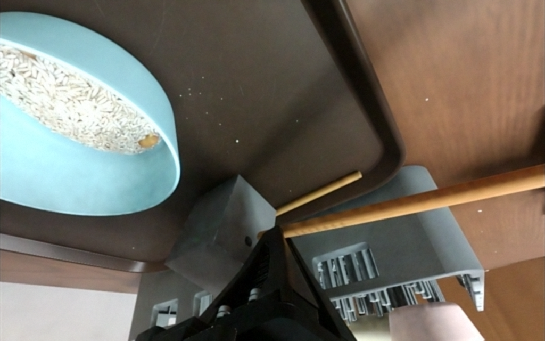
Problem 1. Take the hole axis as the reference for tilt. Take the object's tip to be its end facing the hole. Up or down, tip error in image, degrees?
Up 6°
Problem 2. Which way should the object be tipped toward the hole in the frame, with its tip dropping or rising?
dropping
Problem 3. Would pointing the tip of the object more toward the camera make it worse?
No
